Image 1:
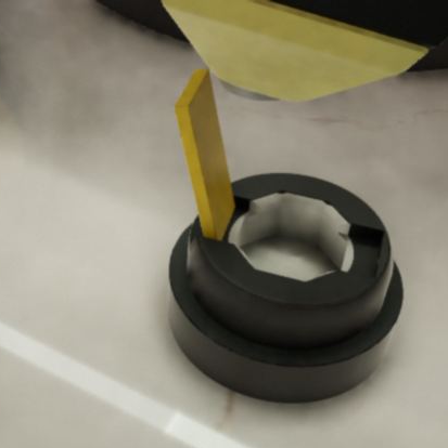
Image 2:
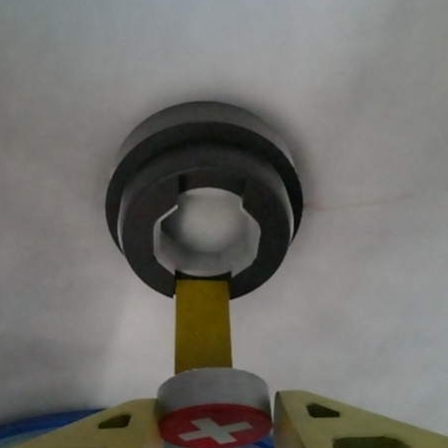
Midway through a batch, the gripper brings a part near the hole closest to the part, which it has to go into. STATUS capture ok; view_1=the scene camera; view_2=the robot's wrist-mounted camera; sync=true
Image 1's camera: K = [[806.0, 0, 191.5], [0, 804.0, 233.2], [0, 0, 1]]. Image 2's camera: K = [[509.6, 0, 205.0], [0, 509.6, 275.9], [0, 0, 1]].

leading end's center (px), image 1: (278, 69)
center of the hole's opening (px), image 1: (301, 235)
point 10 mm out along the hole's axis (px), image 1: (308, 199)
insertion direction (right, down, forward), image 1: [-0.05, 0.73, 0.69]
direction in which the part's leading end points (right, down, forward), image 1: [0.18, 0.75, 0.64]
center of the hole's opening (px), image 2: (206, 237)
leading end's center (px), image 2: (212, 391)
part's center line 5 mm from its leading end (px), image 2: (214, 416)
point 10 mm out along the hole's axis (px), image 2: (208, 262)
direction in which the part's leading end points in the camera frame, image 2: [-0.04, -0.80, 0.59]
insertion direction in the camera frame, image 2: [-0.04, -0.64, 0.76]
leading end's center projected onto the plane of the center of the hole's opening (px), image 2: (205, 268)
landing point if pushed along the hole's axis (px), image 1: (256, 225)

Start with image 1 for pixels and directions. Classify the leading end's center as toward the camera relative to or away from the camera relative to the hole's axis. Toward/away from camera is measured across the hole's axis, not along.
away

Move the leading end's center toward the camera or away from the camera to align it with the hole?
toward

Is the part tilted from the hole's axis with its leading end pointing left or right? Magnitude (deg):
right, 13°

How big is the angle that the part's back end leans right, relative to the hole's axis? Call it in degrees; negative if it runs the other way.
-13

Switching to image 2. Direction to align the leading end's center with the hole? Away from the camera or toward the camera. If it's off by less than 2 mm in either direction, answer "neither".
toward

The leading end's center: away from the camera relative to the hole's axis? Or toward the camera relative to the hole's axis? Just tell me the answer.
away

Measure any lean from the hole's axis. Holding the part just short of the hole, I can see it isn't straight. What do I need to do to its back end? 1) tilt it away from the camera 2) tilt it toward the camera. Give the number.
2

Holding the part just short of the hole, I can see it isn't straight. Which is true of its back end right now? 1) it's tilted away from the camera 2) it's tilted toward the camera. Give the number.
1
